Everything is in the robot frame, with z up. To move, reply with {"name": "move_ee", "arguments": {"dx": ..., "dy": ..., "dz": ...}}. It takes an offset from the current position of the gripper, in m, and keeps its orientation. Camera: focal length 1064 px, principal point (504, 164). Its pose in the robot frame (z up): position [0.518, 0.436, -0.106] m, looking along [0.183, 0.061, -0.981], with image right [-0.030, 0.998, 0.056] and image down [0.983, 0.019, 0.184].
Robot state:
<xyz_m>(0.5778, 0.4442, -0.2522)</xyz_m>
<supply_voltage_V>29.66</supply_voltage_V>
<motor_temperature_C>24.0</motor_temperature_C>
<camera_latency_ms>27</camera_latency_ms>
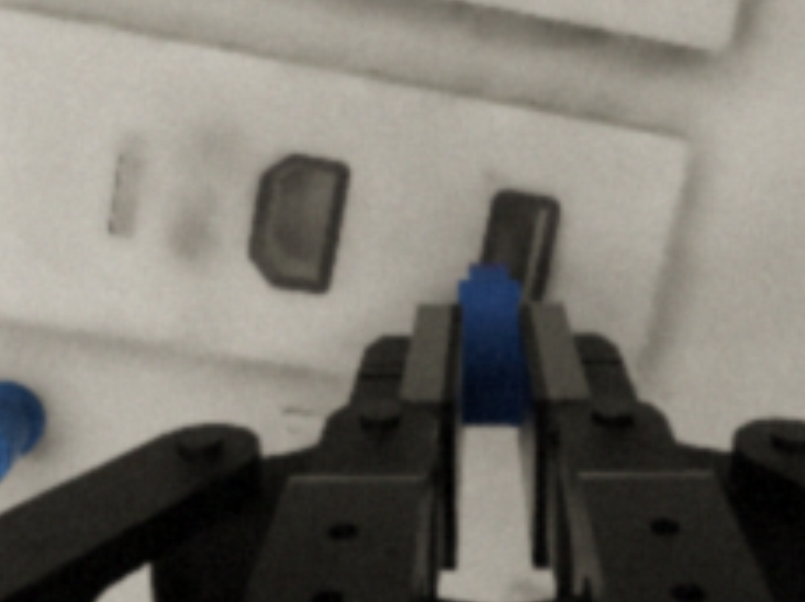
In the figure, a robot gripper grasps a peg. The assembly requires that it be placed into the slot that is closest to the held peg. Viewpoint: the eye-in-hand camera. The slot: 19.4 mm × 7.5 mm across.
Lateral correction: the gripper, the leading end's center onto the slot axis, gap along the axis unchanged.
{"name": "move_ee", "arguments": {"dx": -0.0079, "dy": 0.0045, "dz": 0.0000}}
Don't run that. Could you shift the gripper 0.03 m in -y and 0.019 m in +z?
{"name": "move_ee", "arguments": {"dx": 0.0000, "dy": -0.0300, "dz": 0.0190}}
